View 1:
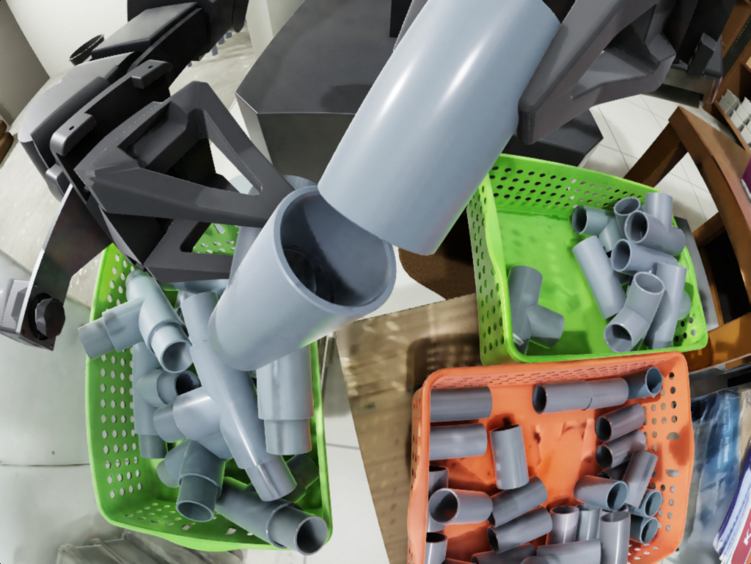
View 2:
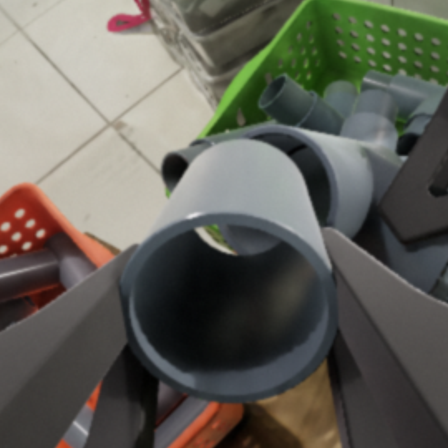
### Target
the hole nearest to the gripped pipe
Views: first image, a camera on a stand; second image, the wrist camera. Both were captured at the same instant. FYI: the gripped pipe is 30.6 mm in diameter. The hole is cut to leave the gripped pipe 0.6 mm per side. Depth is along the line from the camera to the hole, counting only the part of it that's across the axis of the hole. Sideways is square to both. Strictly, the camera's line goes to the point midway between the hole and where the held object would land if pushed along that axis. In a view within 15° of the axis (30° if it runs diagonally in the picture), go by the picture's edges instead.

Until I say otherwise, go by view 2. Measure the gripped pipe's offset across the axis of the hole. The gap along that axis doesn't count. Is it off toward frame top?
No
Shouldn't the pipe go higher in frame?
Yes
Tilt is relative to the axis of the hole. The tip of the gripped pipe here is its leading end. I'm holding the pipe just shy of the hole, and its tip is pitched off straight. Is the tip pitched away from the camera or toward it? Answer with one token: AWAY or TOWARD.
AWAY
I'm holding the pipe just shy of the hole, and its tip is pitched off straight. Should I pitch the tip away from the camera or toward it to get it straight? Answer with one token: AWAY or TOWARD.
TOWARD
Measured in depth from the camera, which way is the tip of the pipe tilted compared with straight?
Away from the camera
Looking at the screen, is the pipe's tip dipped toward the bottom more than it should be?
No
